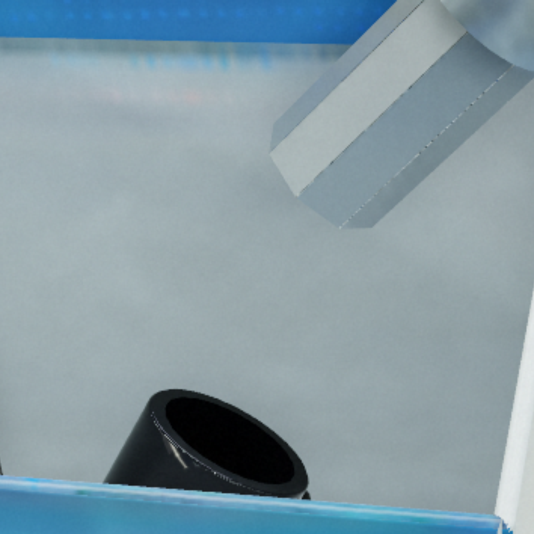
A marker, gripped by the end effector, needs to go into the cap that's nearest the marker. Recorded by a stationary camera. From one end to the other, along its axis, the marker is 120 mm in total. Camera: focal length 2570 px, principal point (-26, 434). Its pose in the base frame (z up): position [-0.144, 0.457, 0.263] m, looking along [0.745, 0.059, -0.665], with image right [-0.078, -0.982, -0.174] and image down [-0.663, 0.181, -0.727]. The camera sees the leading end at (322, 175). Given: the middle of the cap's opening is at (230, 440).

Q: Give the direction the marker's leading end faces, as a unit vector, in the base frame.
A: [0.12, 0.69, -0.71]

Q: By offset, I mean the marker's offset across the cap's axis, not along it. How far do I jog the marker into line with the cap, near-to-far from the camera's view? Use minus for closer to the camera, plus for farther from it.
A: +4 mm

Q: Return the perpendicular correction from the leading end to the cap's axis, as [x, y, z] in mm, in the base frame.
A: [1.1, -5.9, -4.6]

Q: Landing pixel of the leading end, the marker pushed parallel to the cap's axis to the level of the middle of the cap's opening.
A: (178, 427)

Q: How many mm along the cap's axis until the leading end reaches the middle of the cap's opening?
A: 36 mm

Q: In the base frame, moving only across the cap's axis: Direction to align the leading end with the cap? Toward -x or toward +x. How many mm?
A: +x, 1 mm

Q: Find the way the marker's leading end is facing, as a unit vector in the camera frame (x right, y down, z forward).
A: [-0.57, 0.56, 0.60]

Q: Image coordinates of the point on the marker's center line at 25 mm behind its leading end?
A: (471, 32)

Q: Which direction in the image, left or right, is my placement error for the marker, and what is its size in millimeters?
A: Left, 6 mm

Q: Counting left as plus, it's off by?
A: 6 mm

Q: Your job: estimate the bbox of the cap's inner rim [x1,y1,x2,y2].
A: [164, 397, 293, 484]

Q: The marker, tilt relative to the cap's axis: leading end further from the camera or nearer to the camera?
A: Further

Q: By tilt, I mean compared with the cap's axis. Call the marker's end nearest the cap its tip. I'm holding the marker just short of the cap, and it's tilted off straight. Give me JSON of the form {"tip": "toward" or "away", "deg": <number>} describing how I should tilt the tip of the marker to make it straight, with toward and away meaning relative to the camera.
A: {"tip": "toward", "deg": 12}
